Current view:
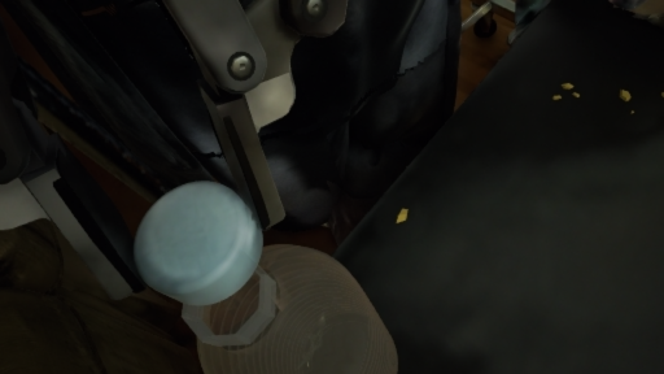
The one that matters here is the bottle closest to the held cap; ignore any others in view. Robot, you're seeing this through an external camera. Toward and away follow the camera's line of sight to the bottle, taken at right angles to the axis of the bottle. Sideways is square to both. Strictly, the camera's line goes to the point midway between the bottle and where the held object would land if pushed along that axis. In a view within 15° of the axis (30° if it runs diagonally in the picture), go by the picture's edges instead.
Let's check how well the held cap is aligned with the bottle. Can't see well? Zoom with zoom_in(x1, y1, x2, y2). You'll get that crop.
zoom_in(30, 104, 300, 374)
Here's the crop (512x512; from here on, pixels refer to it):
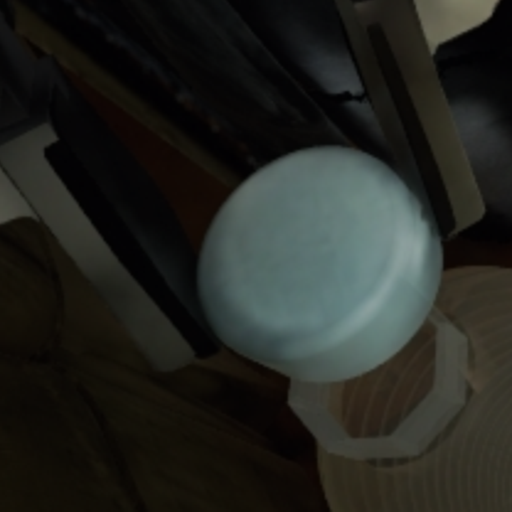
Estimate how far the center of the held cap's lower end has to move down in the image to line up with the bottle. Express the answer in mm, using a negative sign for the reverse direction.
7.8
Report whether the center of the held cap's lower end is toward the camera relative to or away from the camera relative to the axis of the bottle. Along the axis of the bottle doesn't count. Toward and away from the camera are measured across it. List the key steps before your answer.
Leading end at (342, 277), bottle at (366, 362)
Gap along the axis ≈ 4.1 mm
Pushed straight on, it lands at (355, 286)
Its miss has a component of 52.5 px away from the camera
Scale that way ≈ 6.03 px/mm
Offset = 52.5 / 6.03 = 8.7 mm
=> Away
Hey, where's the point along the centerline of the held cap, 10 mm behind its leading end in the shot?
(308, 250)
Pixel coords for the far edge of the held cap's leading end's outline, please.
(271, 232)
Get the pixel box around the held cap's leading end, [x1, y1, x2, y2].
[244, 182, 443, 384]
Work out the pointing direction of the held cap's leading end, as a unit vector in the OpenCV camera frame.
[0.20, 0.47, 0.86]
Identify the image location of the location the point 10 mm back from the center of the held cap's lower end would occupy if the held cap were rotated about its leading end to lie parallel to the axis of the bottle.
(308, 251)
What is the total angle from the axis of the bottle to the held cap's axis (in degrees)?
1°
